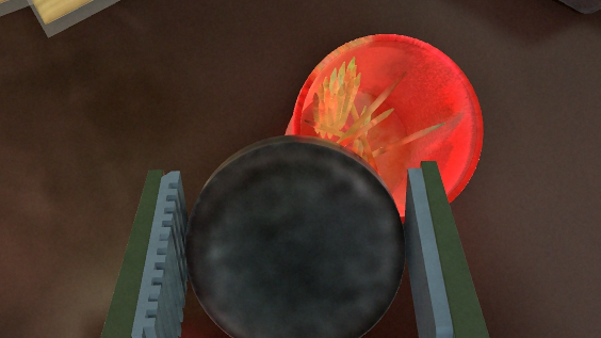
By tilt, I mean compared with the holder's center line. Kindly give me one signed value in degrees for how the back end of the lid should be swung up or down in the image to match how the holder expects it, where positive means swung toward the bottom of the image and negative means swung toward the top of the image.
-13.7°
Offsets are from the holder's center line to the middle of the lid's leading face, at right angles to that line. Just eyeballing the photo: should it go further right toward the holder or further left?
It should go further right.
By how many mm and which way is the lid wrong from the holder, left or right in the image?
25.8 mm left
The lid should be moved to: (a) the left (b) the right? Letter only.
b
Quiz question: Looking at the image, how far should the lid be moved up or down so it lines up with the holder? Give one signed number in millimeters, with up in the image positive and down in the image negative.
+29.0 mm
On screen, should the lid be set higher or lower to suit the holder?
higher
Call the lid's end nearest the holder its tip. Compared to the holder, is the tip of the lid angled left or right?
Right.
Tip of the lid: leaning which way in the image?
Right
